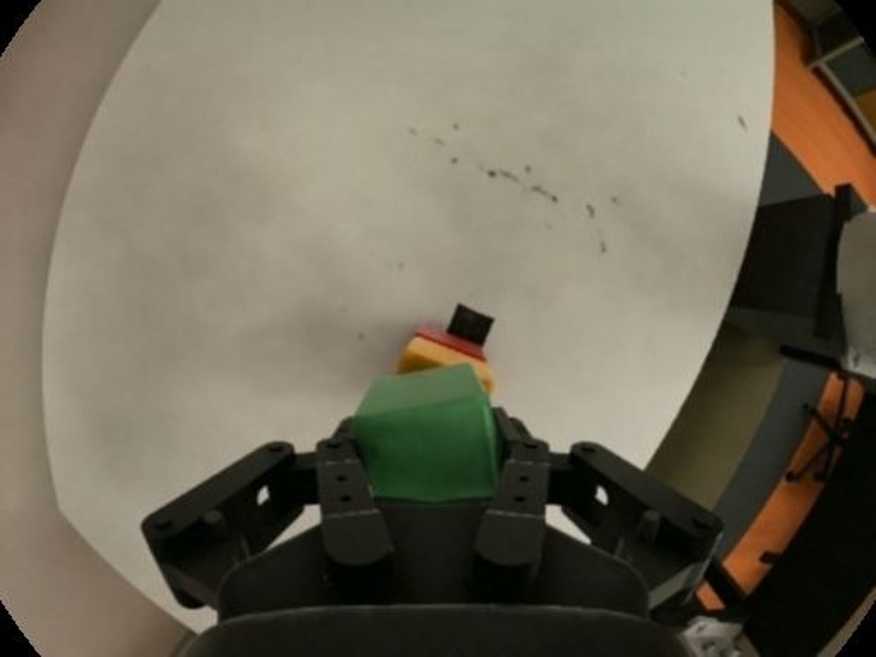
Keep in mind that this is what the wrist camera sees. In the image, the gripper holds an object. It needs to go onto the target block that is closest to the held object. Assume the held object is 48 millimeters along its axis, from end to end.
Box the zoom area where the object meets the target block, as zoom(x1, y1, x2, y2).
zoom(330, 280, 540, 490)
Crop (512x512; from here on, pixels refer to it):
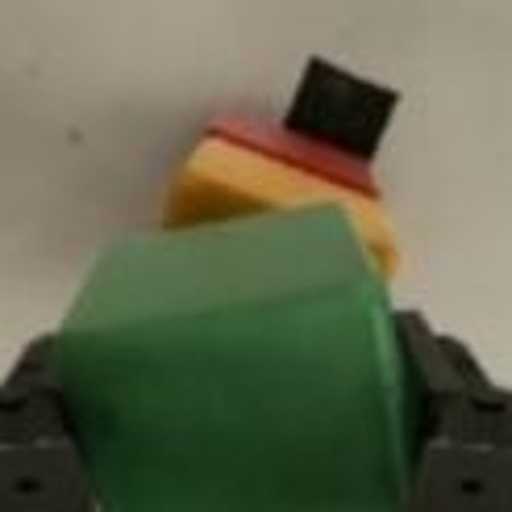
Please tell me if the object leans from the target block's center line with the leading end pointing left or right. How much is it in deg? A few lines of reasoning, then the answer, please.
Leading end at (243, 336)
30 mm back along its center line: (245, 408)
If it were straight, that would be at (230, 404)
The difference has a component of 15.5 px right
At about 6.19 px/mm, that's 15.5 / 6.19 = 2.5 mm
Its back end leans asin(2.5 / 30) = 5° that way, so its leading end points left
Answer: left, 5 degrees
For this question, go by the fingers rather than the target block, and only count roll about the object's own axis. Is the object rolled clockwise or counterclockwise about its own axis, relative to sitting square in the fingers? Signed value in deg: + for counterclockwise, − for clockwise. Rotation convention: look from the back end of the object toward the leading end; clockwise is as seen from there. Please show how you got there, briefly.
Across its leading end, its midline runs from (125, 356) to (363, 313)
Square in the fingers, that would run from (122, 335) to (364, 334)
So it's rolled about 11° counterclockwise
Answer: +11
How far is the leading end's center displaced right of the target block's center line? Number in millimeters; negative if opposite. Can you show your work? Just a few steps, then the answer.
Leading end at (243, 336), target block at (249, 320)
Gap along the axis ≈ 7.5 mm
Pushed straight on, it lands at (246, 322)
Its miss has a component of 2.7 px left
Scale that way ≈ 4.95 px/mm
Offset = 2.7 / 4.95 = 0.5 mm
Answer: -0.5
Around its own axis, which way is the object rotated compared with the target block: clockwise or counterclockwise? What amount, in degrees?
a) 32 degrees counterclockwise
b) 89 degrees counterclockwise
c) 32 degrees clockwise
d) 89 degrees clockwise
a
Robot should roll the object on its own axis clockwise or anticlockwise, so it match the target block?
clockwise
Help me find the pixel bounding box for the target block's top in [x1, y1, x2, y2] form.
[105, 170, 403, 453]
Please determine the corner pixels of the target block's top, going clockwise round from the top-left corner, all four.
(180, 170), (403, 257), (313, 453), (105, 374)
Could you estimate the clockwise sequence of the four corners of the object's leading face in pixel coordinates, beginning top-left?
(97, 241), (344, 196), (380, 418), (153, 458)
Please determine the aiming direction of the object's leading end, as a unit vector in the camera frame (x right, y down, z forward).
[-0.03, -0.15, 0.99]
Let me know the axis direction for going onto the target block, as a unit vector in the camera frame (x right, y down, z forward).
[0.05, -0.13, 0.99]
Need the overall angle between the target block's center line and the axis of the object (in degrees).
5 degrees
